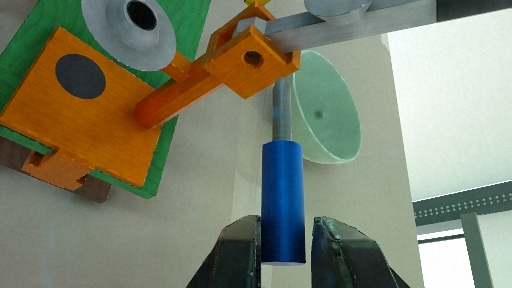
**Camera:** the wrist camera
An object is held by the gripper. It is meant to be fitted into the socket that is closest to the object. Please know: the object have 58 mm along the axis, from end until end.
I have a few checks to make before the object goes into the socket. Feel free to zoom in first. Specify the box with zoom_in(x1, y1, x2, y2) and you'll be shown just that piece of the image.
zoom_in(220, 0, 390, 170)
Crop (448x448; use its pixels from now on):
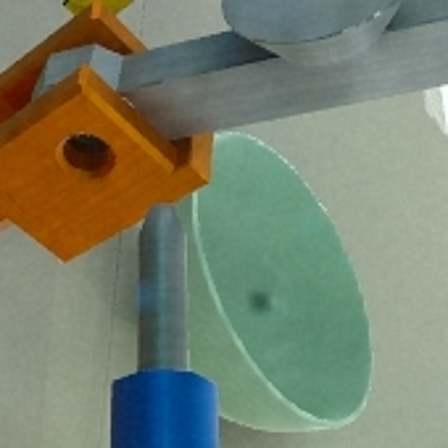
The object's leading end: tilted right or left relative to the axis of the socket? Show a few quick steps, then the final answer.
Leading end at [162, 209]
30 mm back along its center line: [163, 434]
If it were straight, that would be at [139, 413]
The difference has a component of 29.5 px right
At about 8.97 px/mm, that's 29.5 / 8.97 = 3.3 mm
Its back end leans asin(3.3 / 30) = 6° that way, so its leading end points left
Final answer: Left
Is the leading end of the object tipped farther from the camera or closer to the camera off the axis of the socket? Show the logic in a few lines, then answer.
If it were straight, the object would be seen about 47° from end-on
It's seen about 57° from end-on
Its back end leans 57 - 47 = 10° farther from the camera, so its leading end points closer to the camera
Final answer: Closer
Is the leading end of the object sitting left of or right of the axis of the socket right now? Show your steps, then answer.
Leading end at [162, 209], socket at [85, 156]
Gap along the axis ≈ 10.6 mm
Pushed straight in, it lands at [168, 150]
Its miss has a component of 81.3 px right
Scale that way ≈ 7.5 px/mm
Offset = 81.3 / 7.5 = 10.8 mm
Final answer: Right
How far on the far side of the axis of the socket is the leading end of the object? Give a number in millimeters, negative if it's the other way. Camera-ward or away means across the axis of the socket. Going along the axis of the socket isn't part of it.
-3.2
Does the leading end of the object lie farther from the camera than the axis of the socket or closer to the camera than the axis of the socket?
Closer
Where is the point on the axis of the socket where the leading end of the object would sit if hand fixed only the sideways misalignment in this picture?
[75, 214]
